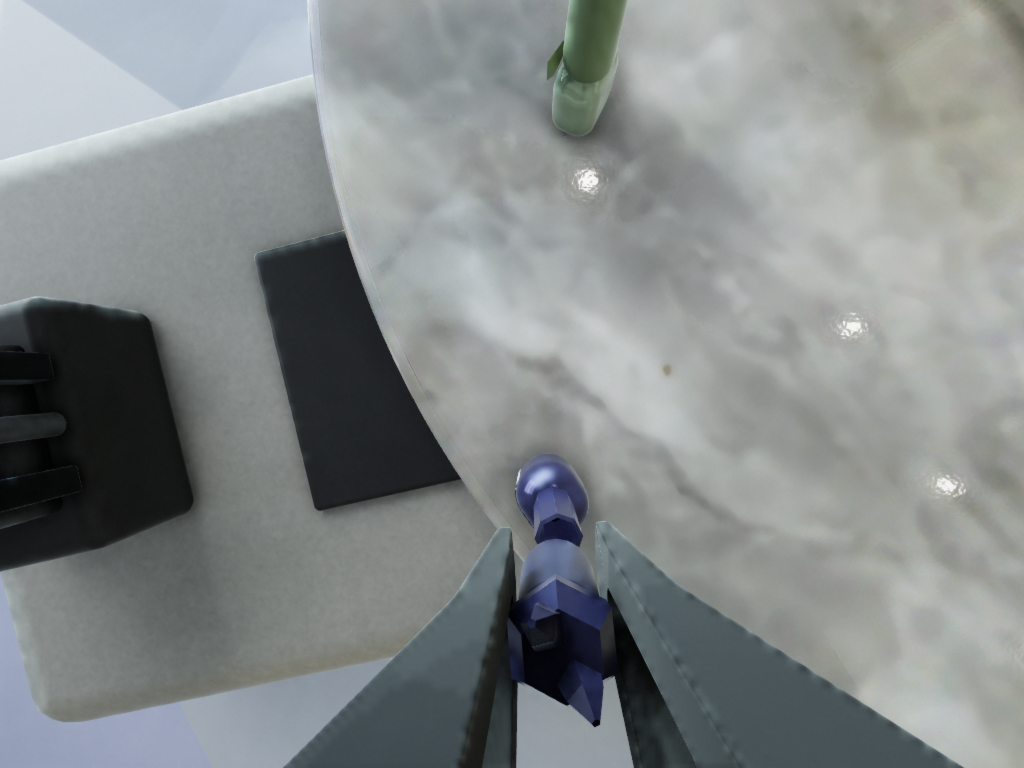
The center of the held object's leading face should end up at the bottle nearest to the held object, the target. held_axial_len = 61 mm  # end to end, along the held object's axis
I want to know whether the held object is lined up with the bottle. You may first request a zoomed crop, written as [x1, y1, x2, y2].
[420, 448, 740, 768]
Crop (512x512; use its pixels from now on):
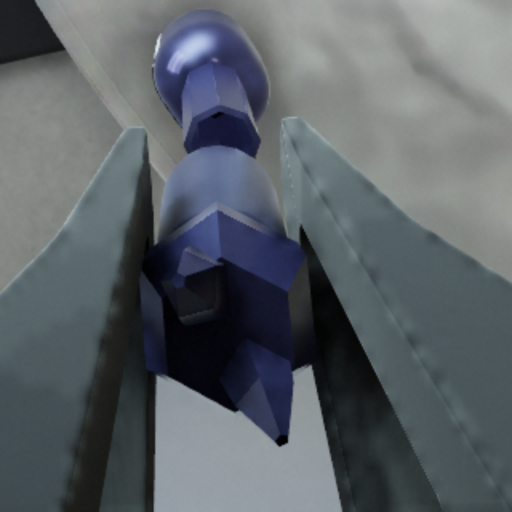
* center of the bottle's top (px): [222, 142]
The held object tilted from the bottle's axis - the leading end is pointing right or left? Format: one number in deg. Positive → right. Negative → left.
0
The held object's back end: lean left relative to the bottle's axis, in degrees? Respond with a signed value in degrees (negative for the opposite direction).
0
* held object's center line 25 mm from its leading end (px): [222, 247]
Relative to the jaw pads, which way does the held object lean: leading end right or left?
right
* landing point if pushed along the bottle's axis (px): [214, 161]
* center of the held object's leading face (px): [219, 203]
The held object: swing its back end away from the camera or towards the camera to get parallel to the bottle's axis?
away
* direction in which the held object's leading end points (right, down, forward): [0.08, 0.14, 0.99]
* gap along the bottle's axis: 20.8 mm
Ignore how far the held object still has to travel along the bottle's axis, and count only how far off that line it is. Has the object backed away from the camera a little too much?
Yes
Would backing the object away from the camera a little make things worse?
Yes
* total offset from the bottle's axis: 4.2 mm
